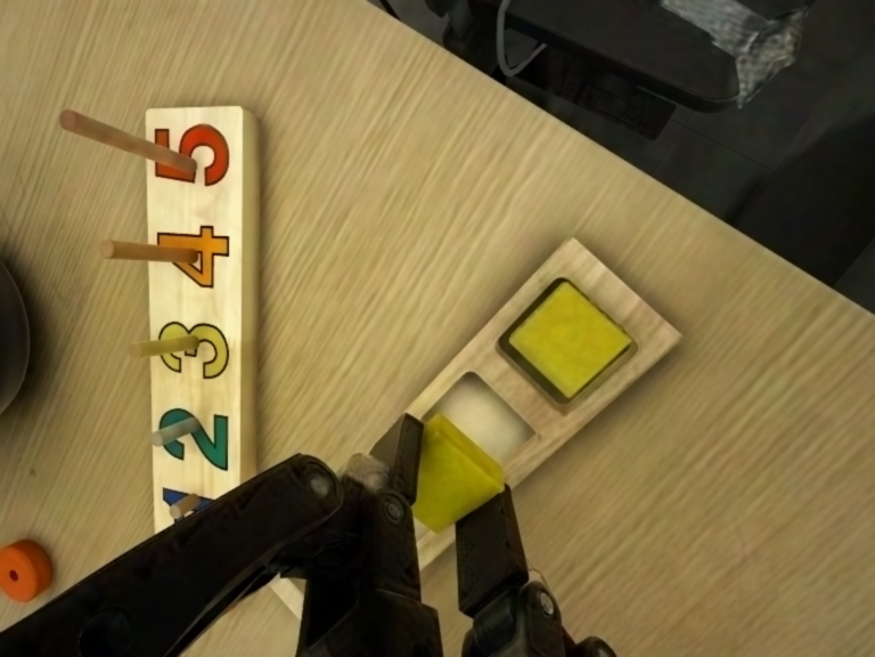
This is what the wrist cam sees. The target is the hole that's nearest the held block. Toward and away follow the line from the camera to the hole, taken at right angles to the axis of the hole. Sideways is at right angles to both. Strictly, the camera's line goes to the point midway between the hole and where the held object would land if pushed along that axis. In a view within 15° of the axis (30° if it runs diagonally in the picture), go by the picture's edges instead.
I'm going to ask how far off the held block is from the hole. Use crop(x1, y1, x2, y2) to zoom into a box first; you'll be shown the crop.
crop(320, 270, 620, 570)
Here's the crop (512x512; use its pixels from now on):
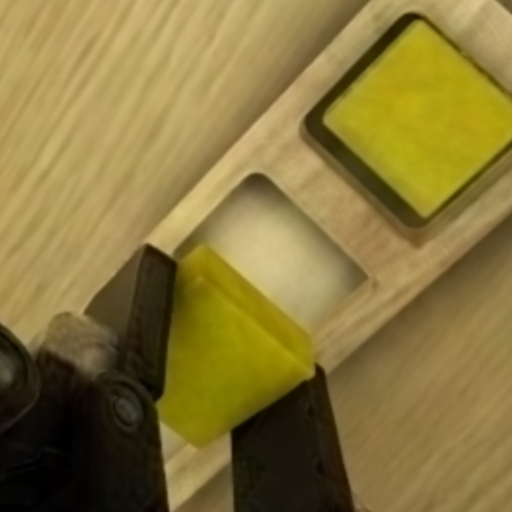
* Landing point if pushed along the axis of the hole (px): (231, 279)
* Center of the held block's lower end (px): (202, 330)
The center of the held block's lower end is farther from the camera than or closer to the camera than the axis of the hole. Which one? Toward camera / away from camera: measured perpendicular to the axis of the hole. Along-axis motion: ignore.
Farther
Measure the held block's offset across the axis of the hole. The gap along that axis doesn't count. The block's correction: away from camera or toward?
Toward the camera.
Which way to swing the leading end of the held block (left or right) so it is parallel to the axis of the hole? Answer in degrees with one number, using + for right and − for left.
17
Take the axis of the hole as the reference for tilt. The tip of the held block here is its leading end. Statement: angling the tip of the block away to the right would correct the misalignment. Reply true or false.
true
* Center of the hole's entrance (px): (261, 279)
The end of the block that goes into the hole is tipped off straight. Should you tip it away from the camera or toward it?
away
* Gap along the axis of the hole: 28.7 mm
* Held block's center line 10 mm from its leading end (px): (200, 367)
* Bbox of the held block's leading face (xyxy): [94, 239, 313, 409]
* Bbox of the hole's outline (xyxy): [151, 165, 380, 389]
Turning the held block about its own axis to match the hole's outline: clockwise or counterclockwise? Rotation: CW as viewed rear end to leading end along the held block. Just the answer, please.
Counterclockwise
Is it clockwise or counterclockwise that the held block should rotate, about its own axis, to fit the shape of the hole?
Counterclockwise
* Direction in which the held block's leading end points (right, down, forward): [0.06, -0.41, 0.91]
